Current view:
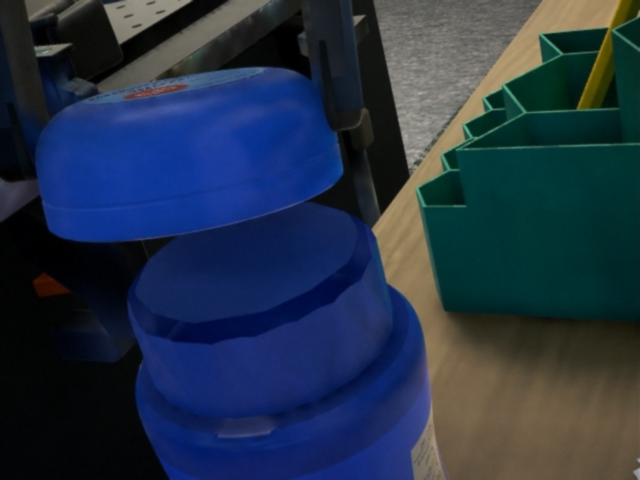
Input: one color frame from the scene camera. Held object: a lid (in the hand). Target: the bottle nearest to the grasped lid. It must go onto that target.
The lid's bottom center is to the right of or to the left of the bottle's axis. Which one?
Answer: Left
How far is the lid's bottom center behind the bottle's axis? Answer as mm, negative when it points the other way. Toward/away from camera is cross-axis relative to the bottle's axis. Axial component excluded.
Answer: +3.4
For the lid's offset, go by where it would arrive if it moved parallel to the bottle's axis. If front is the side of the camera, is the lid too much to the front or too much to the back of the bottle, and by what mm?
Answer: Too much to the back, 3.4 mm.
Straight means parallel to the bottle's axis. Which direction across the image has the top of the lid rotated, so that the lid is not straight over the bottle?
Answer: Right
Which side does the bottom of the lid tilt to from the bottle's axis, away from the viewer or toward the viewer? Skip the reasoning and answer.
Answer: Toward
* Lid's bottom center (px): (198, 200)
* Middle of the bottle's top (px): (246, 255)
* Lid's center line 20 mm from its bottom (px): (175, 91)
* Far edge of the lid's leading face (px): (190, 177)
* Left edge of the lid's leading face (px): (48, 230)
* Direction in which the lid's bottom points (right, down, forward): [0.17, 0.95, 0.24]
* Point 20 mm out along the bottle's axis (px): (216, 158)
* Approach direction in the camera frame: [0.23, 0.86, 0.45]
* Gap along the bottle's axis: 12.1 mm
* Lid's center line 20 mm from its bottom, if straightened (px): (165, 98)
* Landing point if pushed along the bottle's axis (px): (216, 256)
